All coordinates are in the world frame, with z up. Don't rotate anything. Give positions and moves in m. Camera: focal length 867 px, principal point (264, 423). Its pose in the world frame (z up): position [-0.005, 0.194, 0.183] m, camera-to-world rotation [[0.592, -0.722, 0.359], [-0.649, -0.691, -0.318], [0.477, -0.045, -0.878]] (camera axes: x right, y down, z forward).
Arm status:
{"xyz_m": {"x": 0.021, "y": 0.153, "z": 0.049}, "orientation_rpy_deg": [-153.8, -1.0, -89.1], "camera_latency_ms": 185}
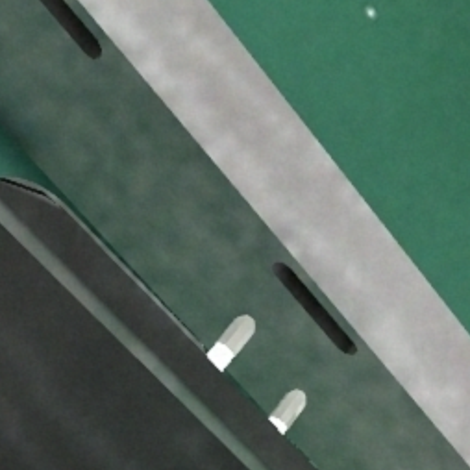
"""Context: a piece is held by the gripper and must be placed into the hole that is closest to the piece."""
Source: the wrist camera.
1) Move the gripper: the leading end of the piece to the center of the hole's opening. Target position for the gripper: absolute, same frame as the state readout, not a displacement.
{"x": 0.037, "y": 0.151, "z": 0.042}
